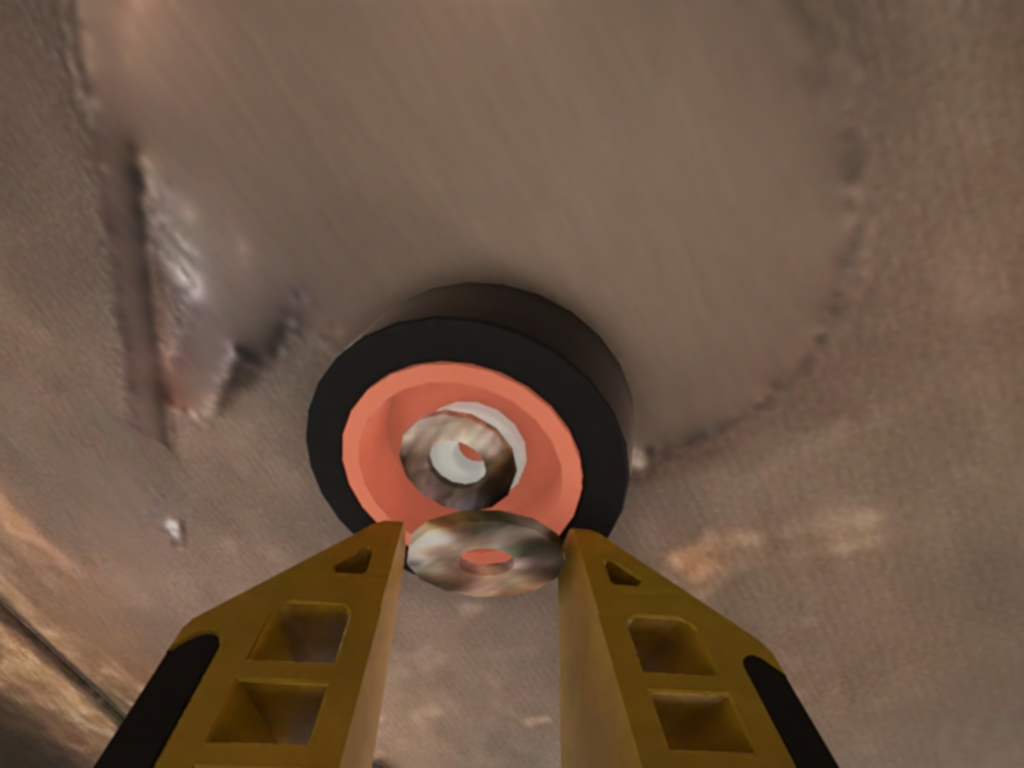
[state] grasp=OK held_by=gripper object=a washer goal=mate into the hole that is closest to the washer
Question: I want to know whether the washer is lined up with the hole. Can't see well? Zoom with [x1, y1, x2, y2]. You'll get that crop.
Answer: [230, 200, 790, 760]
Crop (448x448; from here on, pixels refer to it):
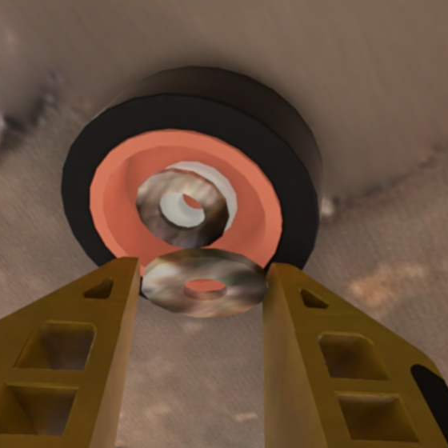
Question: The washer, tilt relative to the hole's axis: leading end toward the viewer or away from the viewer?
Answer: toward
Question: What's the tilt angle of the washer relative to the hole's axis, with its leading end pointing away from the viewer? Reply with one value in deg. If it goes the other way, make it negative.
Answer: -11
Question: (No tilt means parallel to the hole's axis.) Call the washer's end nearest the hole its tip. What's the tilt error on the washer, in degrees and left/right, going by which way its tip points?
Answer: 17° left
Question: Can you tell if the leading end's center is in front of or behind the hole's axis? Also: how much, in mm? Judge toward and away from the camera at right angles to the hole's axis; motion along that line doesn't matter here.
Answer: behind, 4 mm
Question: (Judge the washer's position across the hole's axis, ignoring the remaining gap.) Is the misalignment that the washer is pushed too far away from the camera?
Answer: Yes
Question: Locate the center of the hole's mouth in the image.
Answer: [181, 219]
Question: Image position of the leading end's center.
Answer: [205, 281]
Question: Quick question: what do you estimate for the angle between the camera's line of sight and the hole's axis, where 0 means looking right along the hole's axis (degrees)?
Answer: 42°
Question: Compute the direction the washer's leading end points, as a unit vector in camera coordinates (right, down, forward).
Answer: [0.00, -0.71, 0.70]
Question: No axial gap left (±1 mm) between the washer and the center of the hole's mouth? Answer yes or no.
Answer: no
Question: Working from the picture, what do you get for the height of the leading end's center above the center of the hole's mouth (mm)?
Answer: 12 mm
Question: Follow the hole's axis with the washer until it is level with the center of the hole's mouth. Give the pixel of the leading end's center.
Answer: [217, 248]
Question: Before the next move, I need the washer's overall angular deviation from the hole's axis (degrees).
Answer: 21°
